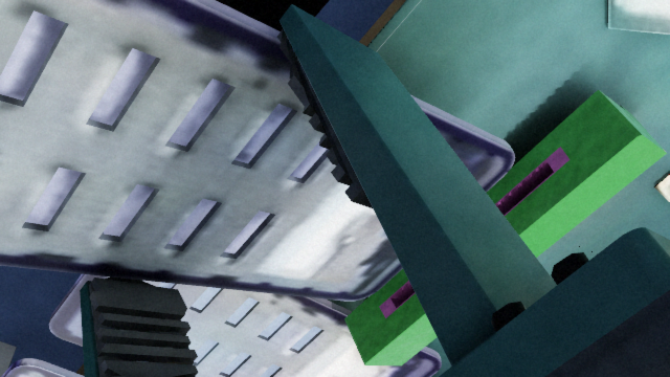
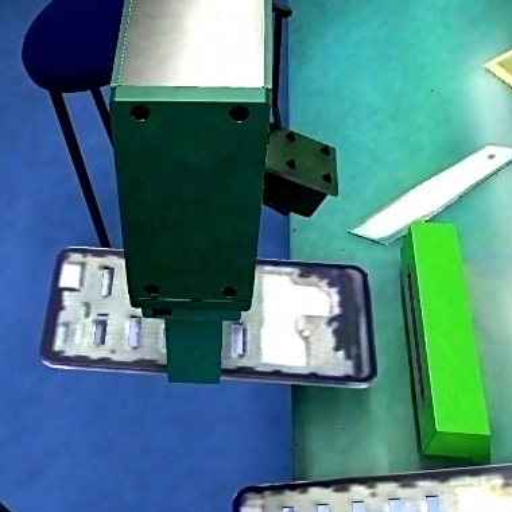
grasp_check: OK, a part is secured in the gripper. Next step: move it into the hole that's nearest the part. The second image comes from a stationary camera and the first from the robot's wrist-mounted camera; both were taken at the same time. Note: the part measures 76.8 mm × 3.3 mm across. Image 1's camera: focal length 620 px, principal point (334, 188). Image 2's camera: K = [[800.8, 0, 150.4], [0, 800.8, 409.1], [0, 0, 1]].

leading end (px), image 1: (436, 232)
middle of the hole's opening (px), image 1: (465, 239)
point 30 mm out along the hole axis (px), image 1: (414, 226)
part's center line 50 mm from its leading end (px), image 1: (329, 205)
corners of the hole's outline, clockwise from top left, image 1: (390, 298), (545, 161), (554, 171), (395, 308)
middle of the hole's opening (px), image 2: (415, 333)
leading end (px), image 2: (373, 324)
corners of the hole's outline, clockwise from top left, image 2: (410, 271), (424, 395), (421, 401), (407, 277)
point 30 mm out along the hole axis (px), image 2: (355, 328)
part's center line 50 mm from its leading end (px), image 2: (273, 317)
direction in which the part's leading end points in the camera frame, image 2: [1.00, 0.07, -0.03]
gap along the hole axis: 22 mm
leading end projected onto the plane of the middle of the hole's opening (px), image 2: (416, 327)
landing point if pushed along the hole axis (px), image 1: (472, 241)

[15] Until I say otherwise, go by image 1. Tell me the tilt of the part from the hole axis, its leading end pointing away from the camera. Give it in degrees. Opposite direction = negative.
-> 0

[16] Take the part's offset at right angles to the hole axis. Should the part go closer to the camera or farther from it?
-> Farther
